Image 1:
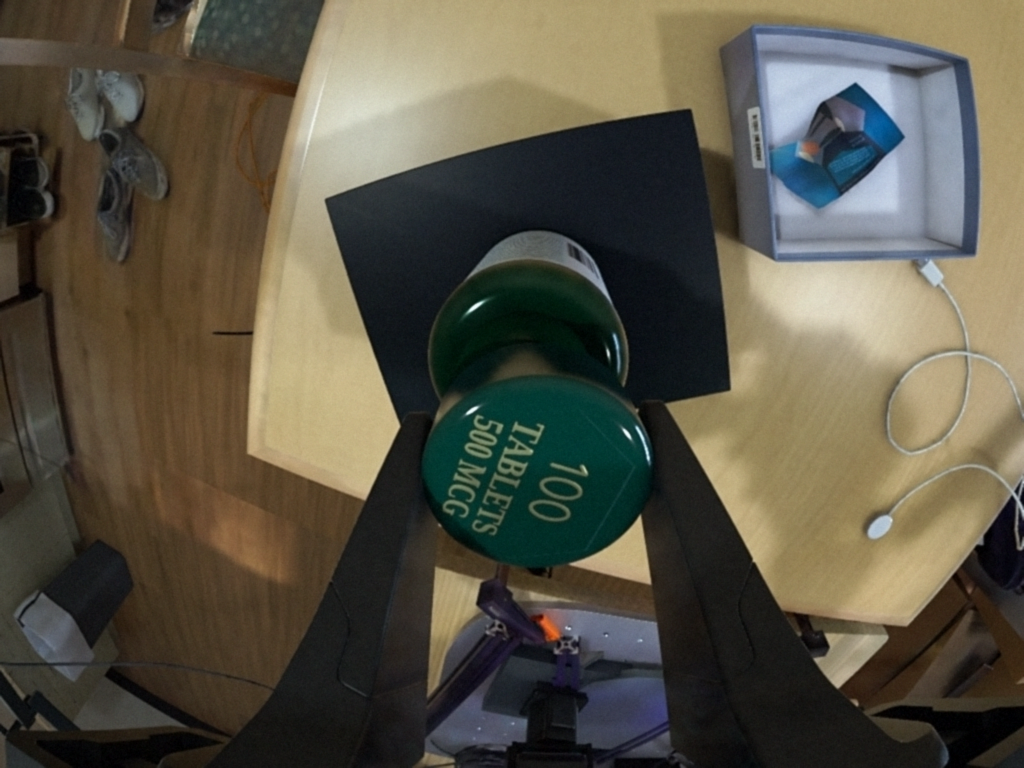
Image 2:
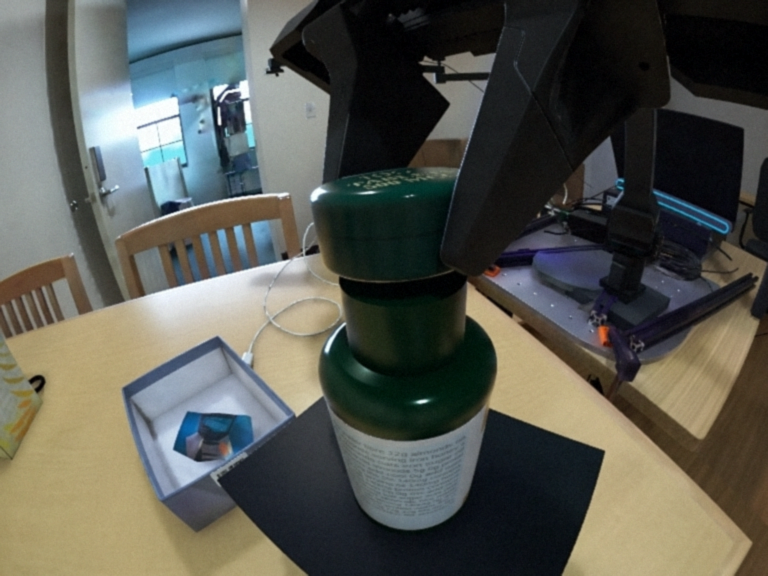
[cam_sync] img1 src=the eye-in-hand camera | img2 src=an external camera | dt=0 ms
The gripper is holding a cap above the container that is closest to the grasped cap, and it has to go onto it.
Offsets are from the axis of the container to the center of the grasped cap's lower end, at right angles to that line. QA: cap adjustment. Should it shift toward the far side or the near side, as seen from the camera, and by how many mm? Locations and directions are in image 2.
Near side, 4.8 mm

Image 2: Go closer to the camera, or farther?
Closer.

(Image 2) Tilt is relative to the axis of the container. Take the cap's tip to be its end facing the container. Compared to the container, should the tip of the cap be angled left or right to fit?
Left.

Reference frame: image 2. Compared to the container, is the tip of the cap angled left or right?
Right.

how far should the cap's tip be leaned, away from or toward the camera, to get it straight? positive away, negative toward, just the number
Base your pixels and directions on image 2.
+3°

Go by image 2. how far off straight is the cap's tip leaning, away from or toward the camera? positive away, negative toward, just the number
-3°
